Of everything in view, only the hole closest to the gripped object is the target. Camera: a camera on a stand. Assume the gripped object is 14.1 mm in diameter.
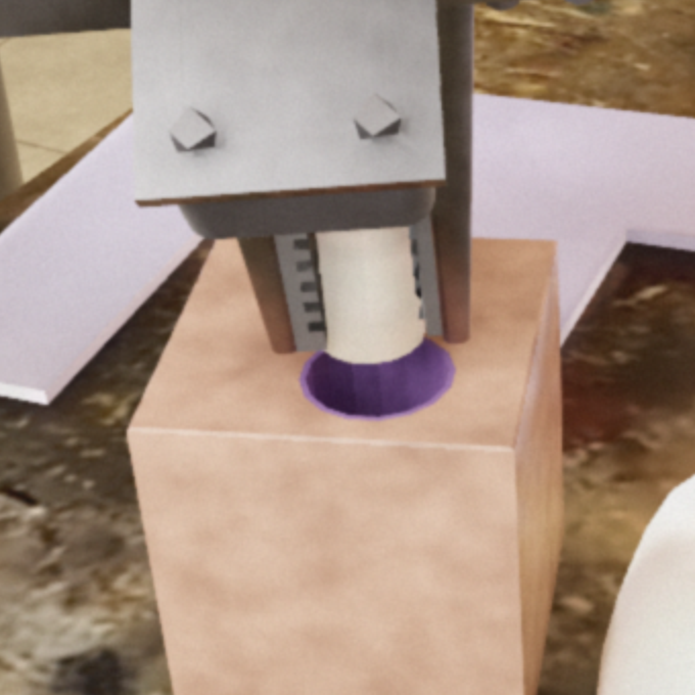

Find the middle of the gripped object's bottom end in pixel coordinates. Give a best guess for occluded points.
(371, 334)
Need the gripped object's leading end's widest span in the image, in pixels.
107 px
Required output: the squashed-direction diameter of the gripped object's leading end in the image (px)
58 px
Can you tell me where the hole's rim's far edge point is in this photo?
(373, 334)
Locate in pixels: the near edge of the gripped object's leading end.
(374, 364)
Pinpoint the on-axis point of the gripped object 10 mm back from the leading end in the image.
(365, 270)
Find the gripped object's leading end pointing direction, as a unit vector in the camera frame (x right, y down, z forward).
[0.08, 0.82, 0.57]
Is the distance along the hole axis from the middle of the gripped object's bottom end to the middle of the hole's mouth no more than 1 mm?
no
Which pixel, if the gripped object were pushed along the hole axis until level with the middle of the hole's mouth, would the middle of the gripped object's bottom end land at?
(374, 366)
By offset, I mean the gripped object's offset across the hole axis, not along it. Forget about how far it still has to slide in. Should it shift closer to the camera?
Yes
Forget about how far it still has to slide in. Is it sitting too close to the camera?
No
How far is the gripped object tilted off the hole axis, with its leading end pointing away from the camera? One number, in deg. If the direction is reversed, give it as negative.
-1
